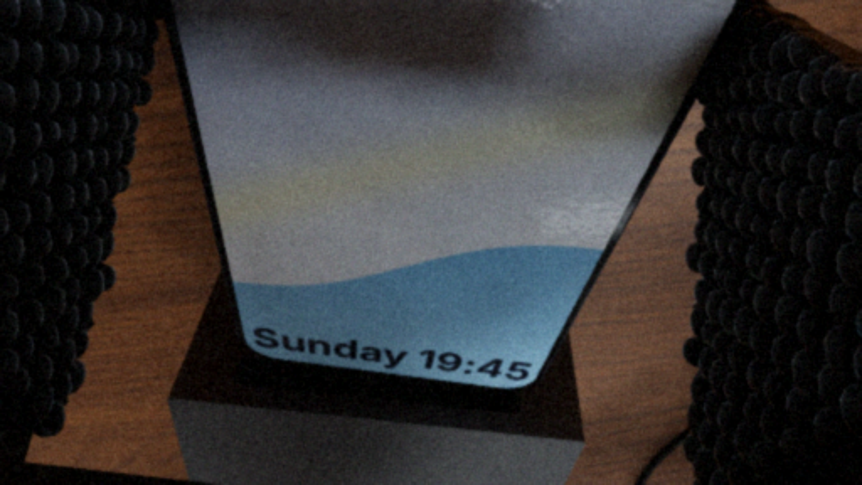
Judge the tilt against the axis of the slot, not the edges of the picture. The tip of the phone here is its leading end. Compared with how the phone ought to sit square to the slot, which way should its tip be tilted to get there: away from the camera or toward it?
Toward it

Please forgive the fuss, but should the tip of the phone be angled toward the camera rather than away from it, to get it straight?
Yes

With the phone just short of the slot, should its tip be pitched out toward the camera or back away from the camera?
Out toward the camera

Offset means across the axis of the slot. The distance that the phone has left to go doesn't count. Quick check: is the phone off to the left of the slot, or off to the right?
It's off to the right.

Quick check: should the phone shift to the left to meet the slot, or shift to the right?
It should shift to the left.

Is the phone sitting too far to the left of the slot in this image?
No
